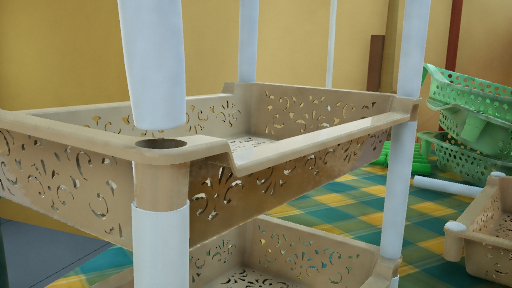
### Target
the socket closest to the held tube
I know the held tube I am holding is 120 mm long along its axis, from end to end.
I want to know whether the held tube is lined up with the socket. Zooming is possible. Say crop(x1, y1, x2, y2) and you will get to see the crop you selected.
crop(10, 0, 290, 280)
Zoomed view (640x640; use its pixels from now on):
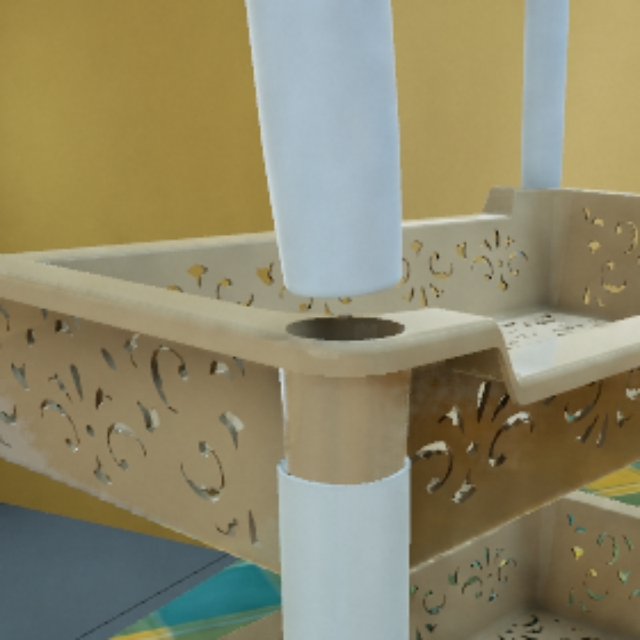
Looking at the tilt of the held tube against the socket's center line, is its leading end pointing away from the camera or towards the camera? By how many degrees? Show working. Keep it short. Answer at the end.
If it were straight, the held tube would be seen about 81° from end-on
It's seen about 75° from end-on
Its back end leans 81 - 75 = 6° towards the camera, so its leading end points away from the camera
=> 6 degrees away
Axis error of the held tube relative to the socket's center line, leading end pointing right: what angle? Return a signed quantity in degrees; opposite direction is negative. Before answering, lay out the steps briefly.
Leading end at [344, 283]
30 mm back along its center line: [323, 47]
If it were straight, that would be at [341, 47]
The difference has a component of 17.9 px left
At about 8.24 px/mm, that's 17.9 / 8.24 = 2.2 mm
Its back end leans asin(2.2 / 30) = 4° that way, so its leading end points right
=> 4
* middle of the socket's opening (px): [346, 328]
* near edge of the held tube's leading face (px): [344, 298]
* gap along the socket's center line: 7.0 mm
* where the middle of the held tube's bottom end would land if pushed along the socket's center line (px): [344, 334]
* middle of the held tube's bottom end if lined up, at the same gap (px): [345, 278]
